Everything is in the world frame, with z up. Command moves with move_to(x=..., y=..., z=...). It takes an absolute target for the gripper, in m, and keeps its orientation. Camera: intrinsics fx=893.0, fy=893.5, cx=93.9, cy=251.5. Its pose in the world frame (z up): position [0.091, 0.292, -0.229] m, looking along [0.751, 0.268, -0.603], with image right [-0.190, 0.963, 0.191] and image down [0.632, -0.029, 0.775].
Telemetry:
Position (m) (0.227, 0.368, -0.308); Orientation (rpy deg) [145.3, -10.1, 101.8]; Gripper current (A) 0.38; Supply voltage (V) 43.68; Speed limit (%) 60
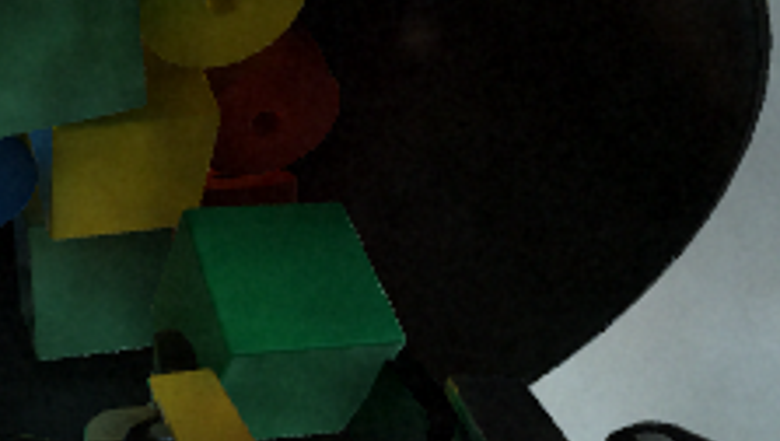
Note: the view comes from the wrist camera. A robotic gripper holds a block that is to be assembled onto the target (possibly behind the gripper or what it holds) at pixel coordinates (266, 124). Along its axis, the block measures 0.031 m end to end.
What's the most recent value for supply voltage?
43.68 V
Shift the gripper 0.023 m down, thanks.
move_to(x=0.227, y=0.368, z=-0.331)
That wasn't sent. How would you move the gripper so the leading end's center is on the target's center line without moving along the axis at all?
move_to(x=0.217, y=0.379, z=-0.308)
